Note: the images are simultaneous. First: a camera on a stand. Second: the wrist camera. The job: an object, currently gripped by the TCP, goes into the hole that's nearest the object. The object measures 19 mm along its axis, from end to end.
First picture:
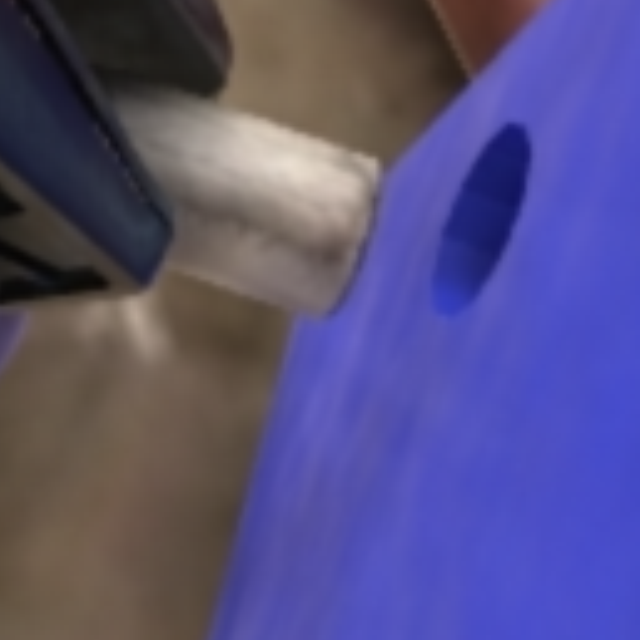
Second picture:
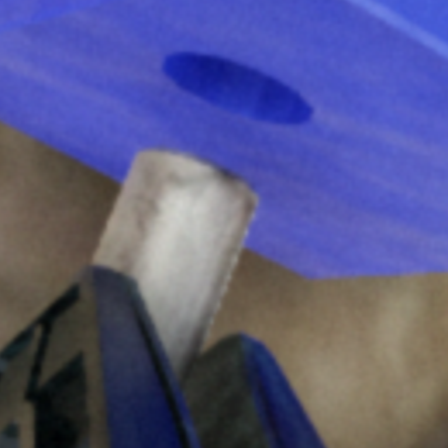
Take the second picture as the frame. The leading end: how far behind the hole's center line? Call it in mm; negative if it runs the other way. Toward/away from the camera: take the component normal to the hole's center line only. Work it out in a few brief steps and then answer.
The second picture: leading end at (200, 170), hole at (236, 89)
The first picture: leading end at (355, 242), hole at (479, 219)
Let g be the gap along the axis, d the offset away from the second picture's camera, and s the offset to the right in the second picture
s ≈ -0.4 mm
In the second picture it looks 6.6 mm out along the axis: 0.95 g + 0.3 d = 6.6
In the first picture it looks 3.9 mm across the axis (down is positive): 0.85 d + 0.53 s = 3.9
Solving: g = 5.4 mm, d = 4.8 mm
Answer: 4.8
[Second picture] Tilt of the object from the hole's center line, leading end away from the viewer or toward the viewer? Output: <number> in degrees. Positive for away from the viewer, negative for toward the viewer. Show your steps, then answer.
If it were straight, the object would be seen about 75° from end-on
It's seen about 78° from end-on
Its tail end leans 78 - 75 = 3° away from the viewer, so its leading end points toward the viewer
Answer: -3
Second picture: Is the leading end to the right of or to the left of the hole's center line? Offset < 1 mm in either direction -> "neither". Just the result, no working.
neither
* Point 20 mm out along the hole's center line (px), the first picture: (148, 85)
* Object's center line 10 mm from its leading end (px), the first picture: (192, 183)
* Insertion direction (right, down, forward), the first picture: [0.92, 0.38, 0.10]
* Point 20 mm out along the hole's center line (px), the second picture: (142, 344)
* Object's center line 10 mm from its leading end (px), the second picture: (151, 294)
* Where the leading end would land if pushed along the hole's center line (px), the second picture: (224, 105)
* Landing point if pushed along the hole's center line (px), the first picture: (439, 276)
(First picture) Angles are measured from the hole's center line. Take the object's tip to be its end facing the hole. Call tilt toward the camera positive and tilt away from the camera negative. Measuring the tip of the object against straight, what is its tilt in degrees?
+3°
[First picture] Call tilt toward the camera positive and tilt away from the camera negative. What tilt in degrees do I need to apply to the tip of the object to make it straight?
-3°
